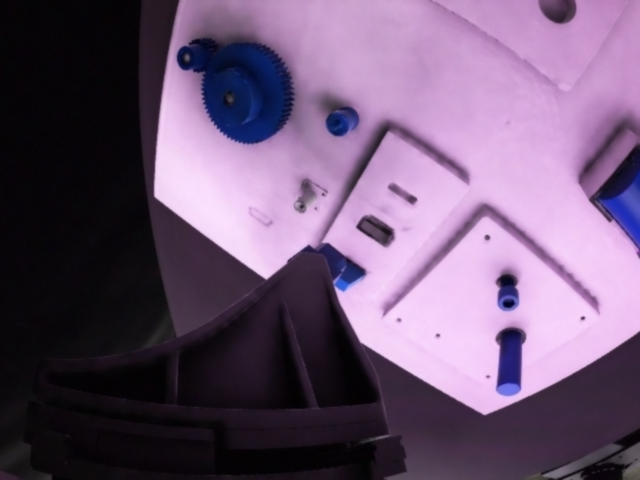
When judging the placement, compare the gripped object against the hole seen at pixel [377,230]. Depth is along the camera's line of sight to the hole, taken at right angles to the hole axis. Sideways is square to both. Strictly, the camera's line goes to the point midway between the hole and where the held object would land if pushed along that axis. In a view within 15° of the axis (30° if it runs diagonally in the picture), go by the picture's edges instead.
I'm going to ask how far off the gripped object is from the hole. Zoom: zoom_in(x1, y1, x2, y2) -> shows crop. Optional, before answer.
zoom_in(290, 170, 420, 300)
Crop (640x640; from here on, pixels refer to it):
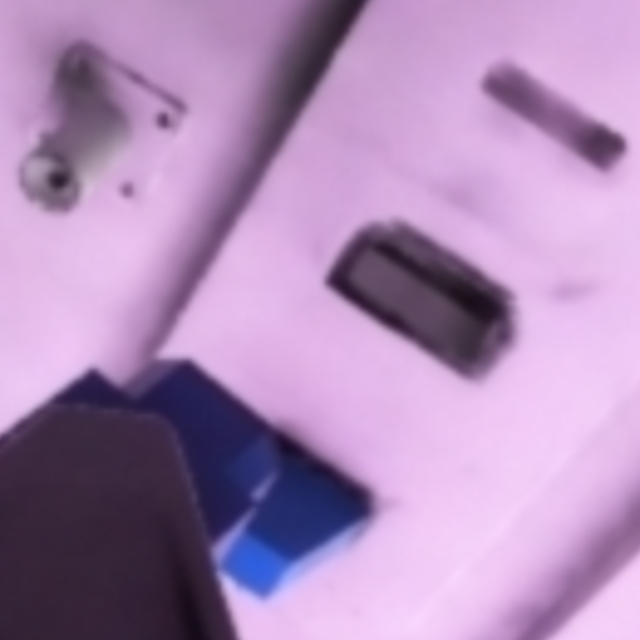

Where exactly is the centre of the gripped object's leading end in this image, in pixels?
[214, 419]

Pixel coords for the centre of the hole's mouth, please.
[428, 296]

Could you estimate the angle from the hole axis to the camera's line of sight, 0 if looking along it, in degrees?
36°

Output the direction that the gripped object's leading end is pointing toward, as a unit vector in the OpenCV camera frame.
[0.56, -0.42, 0.71]

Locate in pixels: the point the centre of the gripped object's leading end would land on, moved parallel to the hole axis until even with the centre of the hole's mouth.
[321, 259]
